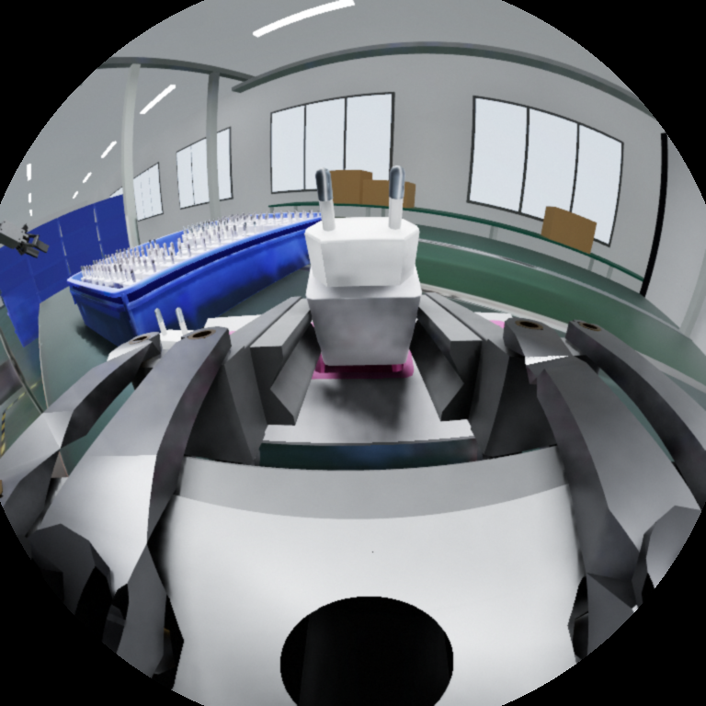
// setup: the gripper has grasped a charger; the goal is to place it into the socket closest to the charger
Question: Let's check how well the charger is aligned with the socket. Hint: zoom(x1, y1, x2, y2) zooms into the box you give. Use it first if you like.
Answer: zoom(180, 90, 520, 430)
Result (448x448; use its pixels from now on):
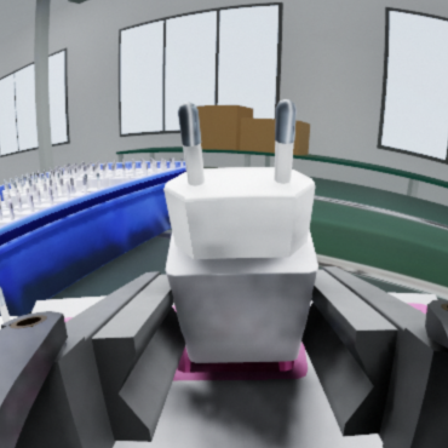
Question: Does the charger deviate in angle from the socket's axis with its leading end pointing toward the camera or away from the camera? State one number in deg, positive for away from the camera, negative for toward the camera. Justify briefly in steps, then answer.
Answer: Leading end at (243, 332)
50 mm back along its center line: (240, 216)
If it were straight, that would be at (244, 210)
The difference has a component of 6.0 px toward the camera
At about 2.12 px/mm, that's 6.0 / 2.12 = 2.8 mm
Its back end leans asin(2.8 / 50) = 3° that way, so its leading end points away from the camera
=> 3
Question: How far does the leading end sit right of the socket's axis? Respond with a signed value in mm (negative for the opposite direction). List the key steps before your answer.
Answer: Leading end at (243, 332), socket at (234, 337)
Gap along the axis ≈ 6.8 mm
Pushed straight in, it lands at (242, 344)
Its miss has a component of 8.2 px right
Scale that way ≈ 2.69 px/mm
Offset = 8.2 / 2.69 = 3.0 mm
=> 3.0
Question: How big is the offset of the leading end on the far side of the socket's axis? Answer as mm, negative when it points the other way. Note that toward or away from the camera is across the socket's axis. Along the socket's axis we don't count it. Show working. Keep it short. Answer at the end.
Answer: Leading end at (243, 332), socket at (234, 337)
Gap along the axis ≈ 6.8 mm
Pushed straight in, it lands at (242, 344)
Its miss has a component of 6.2 px toward the camera
Scale that way ≈ 2.16 px/mm
Offset = 6.2 / 2.16 = 2.9 mm
=> -2.9
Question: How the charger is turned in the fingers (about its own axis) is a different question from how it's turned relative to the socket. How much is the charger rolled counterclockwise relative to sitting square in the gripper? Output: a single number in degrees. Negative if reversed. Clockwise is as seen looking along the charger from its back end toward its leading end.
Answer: 0
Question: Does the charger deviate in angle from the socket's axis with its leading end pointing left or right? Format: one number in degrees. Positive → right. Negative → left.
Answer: 1
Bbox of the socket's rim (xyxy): [175, 307, 295, 372]
